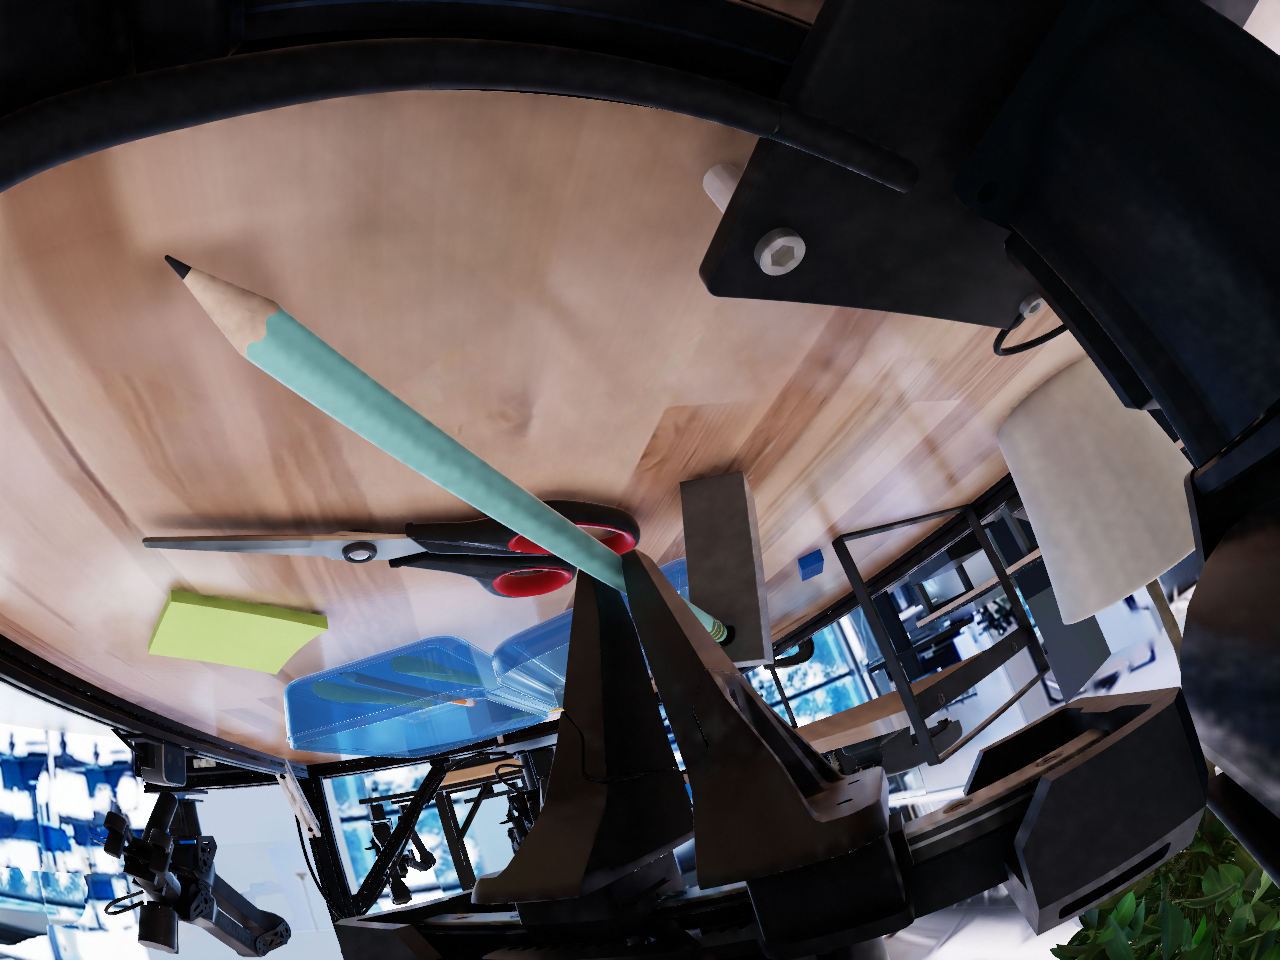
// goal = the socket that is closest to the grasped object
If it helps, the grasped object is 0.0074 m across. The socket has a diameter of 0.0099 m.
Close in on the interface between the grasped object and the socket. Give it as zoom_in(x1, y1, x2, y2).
zoom_in(670, 580, 770, 680)
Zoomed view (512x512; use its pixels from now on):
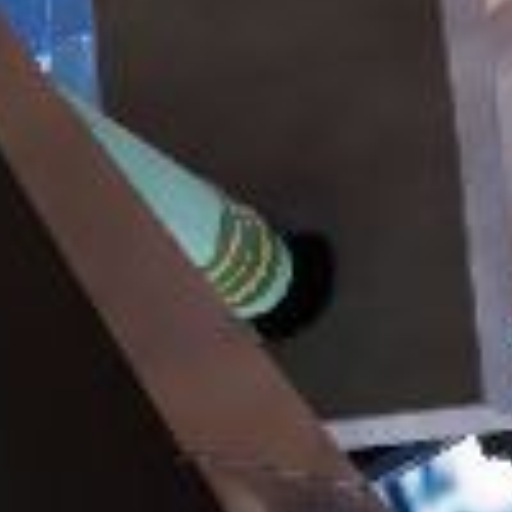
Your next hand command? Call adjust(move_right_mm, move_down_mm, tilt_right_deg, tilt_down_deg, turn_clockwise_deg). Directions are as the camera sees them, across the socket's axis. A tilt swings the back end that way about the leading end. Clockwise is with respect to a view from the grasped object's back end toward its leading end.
adjust(0.7, -0.2, 5, 4, 0)
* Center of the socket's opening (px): [266, 272]
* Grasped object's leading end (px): [252, 273]
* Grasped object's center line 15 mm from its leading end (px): [188, 235]
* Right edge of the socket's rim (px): [335, 268]
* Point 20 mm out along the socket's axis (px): [209, 242]
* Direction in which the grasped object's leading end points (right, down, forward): [0.41, 0.41, 0.81]
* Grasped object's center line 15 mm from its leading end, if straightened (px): [209, 251]
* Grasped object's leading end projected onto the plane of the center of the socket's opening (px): [257, 275]
